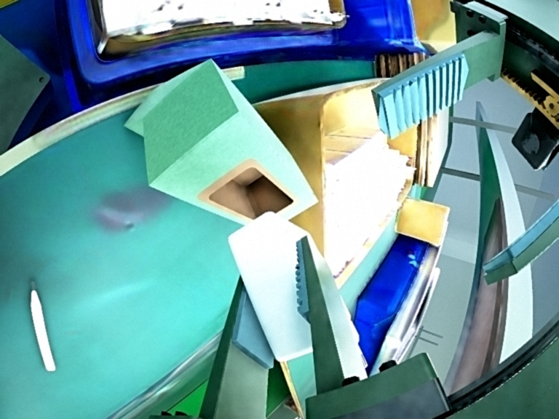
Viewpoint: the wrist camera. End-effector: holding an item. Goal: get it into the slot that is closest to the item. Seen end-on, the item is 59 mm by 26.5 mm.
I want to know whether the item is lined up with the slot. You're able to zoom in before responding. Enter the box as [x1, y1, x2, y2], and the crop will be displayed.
[140, 100, 360, 320]
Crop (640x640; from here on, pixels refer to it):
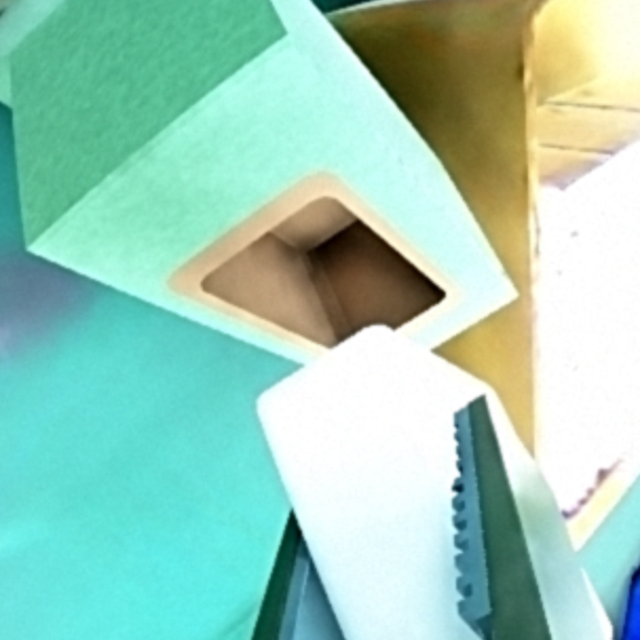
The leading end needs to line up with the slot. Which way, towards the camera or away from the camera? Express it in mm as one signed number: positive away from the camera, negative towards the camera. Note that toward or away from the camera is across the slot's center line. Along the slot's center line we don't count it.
+2.9
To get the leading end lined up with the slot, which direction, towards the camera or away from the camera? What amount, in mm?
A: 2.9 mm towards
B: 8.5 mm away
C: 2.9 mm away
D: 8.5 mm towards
C
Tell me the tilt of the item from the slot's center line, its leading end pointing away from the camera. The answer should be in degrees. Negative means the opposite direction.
+1
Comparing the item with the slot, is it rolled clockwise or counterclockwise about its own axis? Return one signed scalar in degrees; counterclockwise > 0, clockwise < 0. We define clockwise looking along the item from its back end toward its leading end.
+1
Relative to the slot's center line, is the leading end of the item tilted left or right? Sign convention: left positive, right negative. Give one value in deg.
0
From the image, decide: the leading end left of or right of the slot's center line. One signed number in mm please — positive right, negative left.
+0.7
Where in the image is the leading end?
(387, 388)
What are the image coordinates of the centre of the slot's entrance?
(340, 291)
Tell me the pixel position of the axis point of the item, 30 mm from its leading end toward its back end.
(451, 529)
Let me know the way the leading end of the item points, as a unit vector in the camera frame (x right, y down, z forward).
[-0.39, -0.82, 0.42]
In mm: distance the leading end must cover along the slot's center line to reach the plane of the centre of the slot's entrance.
25.0 mm
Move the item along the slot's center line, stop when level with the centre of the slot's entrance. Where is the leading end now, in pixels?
(340, 284)
